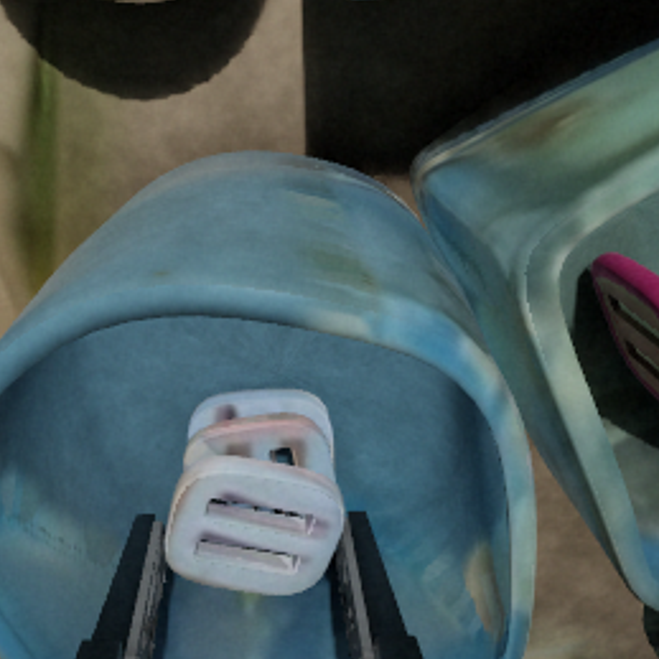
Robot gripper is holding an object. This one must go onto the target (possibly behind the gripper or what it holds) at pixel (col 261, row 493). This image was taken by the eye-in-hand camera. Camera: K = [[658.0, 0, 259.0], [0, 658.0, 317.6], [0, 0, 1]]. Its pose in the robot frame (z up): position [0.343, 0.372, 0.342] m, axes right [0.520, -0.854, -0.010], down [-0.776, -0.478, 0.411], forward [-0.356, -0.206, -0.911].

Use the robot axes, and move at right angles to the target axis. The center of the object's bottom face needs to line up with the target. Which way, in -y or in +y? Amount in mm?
3 mm -y

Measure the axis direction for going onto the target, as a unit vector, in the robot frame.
[0.00, 0.00, -1.00]

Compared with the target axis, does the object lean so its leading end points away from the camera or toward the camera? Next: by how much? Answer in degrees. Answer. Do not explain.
5° toward

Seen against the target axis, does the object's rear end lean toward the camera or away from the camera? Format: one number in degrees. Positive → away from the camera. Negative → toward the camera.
+5

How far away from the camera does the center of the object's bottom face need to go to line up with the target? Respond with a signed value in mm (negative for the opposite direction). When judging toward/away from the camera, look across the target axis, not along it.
+3

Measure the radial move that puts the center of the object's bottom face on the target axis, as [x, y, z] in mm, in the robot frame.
[-1.5, -3.0, 0.0]

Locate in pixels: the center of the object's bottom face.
(253, 519)

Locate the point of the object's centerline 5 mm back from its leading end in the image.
(252, 535)

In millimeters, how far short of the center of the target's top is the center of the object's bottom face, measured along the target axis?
13 mm

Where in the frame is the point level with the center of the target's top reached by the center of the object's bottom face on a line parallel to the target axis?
(254, 484)

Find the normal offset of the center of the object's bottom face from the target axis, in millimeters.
3
